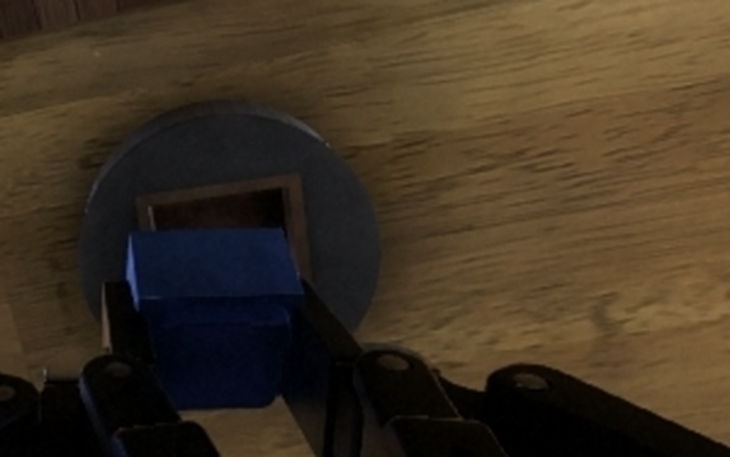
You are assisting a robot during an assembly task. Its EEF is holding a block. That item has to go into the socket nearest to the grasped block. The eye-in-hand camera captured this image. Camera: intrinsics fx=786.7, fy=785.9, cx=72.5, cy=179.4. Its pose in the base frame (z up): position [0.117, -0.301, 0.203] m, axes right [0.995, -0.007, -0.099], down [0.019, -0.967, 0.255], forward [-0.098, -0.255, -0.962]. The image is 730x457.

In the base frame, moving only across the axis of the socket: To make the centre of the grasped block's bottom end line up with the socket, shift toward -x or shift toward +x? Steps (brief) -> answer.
Move to the right ≈ 7.3 mm, along [0.98, 0.22, 0.00]
Move away from the viewer ≈ 3.6 mm, along [0.22, -0.98, 0.00]
x: 7.3 × 0.98 + 3.6 × 0.22 = 7.9 mm
=> +x

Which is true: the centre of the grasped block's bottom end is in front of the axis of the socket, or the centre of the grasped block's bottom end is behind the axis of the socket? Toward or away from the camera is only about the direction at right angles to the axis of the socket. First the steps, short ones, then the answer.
Leading end at (198, 282), socket at (226, 261)
Gap along the axis ≈ 19.1 mm
Pushed straight in, it lands at (194, 252)
Its miss has a component of 14.1 px toward the viewer
Scale that way ≈ 3.88 px/mm
Offset = 14.1 / 3.88 = 3.6 mm
=> in front

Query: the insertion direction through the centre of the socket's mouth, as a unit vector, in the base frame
[0.00, 0.00, -1.00]

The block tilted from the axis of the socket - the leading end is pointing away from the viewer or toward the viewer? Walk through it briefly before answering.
If it were straight, the block would be seen about 22° from end-on
It's seen about 47° from end-on
Its rear end leans 47 - 22 = 25° away from the viewer, so its leading end points toward the viewer
=> toward

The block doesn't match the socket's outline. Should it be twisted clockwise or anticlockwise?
anticlockwise

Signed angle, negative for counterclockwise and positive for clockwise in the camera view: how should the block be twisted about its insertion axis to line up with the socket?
-11°
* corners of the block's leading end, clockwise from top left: (129, 230), (281, 227), (260, 329), (123, 332)
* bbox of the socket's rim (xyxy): [148, 186, 304, 331]
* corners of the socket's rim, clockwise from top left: (148, 206), (288, 186), (304, 315), (168, 331)
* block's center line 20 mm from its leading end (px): (213, 354)
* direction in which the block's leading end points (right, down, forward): [-0.03, -0.62, 0.79]
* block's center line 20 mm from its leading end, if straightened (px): (204, 321)
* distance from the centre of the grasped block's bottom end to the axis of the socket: 8.1 mm
